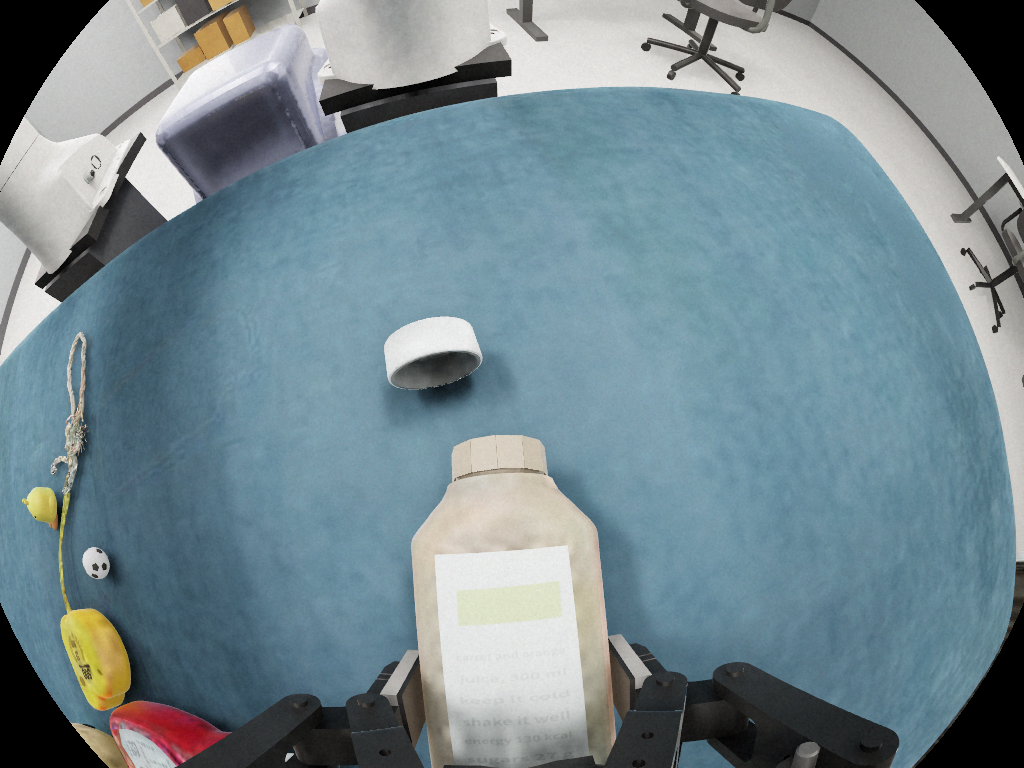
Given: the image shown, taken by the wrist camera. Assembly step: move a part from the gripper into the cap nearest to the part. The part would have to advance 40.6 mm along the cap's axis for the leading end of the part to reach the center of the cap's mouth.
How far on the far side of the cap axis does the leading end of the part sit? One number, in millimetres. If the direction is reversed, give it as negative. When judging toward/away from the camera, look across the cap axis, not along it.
-8
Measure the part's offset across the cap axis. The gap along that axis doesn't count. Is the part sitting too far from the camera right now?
No
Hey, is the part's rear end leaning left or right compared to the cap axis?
Left
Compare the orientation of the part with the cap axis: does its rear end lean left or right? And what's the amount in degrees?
Left, 12°
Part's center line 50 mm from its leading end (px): (508, 583)
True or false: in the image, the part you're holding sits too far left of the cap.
False
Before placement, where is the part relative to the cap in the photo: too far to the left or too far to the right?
It's too far to the right.
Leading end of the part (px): (497, 451)
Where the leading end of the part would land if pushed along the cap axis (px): (470, 355)
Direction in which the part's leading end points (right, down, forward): [-0.08, -0.88, 0.47]
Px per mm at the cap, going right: 2.3
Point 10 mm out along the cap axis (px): (441, 393)
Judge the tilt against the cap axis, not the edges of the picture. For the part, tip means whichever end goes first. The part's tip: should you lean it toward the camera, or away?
toward
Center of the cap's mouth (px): (436, 371)
